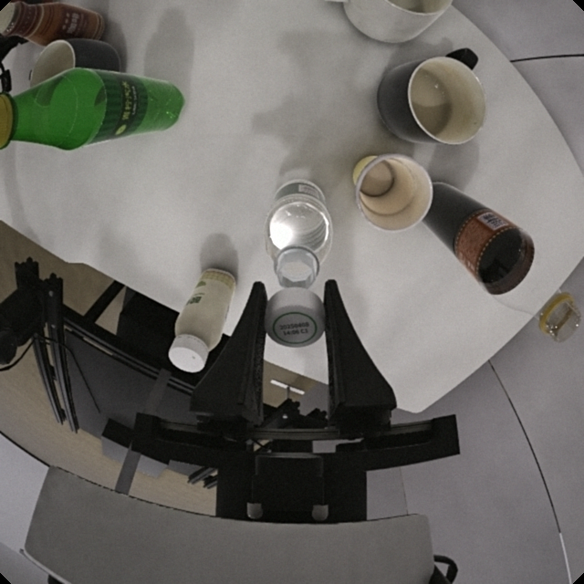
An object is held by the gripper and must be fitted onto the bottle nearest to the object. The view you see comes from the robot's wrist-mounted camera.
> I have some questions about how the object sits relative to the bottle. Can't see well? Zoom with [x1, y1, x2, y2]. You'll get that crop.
[230, 220, 350, 340]
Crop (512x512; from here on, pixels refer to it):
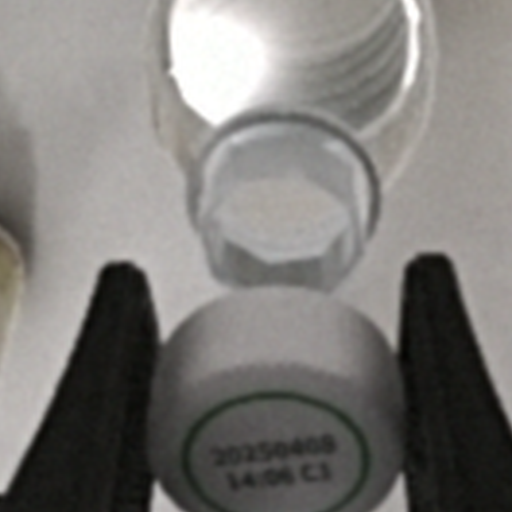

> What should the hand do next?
Tilt the object's rear end 3 degrees towards the camera, pivoting on its leading end. Then push it straight on.

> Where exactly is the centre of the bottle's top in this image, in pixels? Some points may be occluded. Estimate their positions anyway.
(281, 242)

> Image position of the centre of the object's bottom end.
(277, 383)

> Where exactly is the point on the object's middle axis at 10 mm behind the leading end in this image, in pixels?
(276, 438)

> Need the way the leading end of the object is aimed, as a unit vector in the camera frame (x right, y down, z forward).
[0.03, -0.60, 0.80]

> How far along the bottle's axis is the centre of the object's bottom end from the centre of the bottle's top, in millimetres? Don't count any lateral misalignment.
34.2 mm

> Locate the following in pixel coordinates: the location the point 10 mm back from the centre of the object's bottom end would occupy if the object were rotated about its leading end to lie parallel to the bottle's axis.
(276, 435)

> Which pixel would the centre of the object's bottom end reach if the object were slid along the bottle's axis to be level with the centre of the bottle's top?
(282, 243)

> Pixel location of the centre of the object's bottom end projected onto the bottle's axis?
(276, 382)
